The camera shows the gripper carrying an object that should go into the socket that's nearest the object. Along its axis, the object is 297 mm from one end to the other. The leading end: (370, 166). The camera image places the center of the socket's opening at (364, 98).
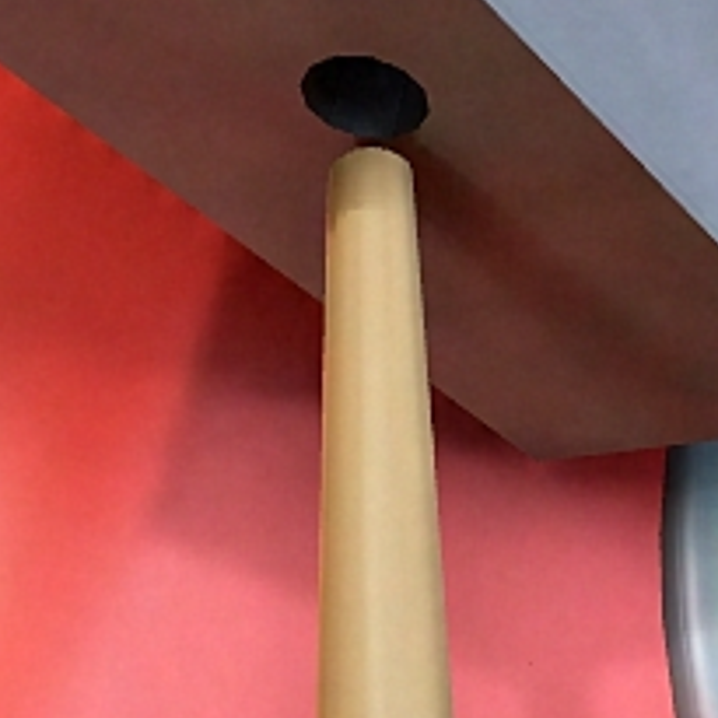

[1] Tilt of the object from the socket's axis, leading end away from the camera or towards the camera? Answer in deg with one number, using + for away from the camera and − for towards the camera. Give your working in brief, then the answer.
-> If it were straight, the object would be seen about 56° from end-on
It's seen about 54° from end-on
Its back end leans 56 - 54 = 2° towards the camera, so its leading end points away from the camera
So: 2
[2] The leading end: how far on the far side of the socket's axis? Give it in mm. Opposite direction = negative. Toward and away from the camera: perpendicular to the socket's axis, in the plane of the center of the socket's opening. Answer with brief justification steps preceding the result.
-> Leading end at (370, 166), socket at (364, 98)
Gap along the axis ≈ 2.0 mm
Pushed straight in, it lands at (377, 135)
Its miss has a component of 32.7 px away from the camera
Scale that way ≈ 11.87 px/mm
Offset = 32.7 / 11.87 = 2.8 mm
So: 2.8
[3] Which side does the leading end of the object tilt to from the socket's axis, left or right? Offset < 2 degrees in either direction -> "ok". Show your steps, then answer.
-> Leading end at (370, 166)
20 mm back along its center line: (380, 556)
If it were straight, that would be at (277, 549)
The difference has a component of 101.4 px right
At about 24.09 px/mm, that's 101.4 / 24.09 = 4.2 mm
Its back end leans asin(4.2 / 20) = 12° that way, so its leading end points left
So: left
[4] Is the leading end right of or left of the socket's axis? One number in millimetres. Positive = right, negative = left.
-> 1.1
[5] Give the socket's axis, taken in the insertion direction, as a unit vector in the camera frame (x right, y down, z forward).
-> [0.22, -0.81, 0.54]
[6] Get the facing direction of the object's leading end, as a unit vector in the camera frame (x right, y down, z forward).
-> [0.01, -0.82, 0.57]
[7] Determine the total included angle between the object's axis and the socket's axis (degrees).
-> 13 degrees
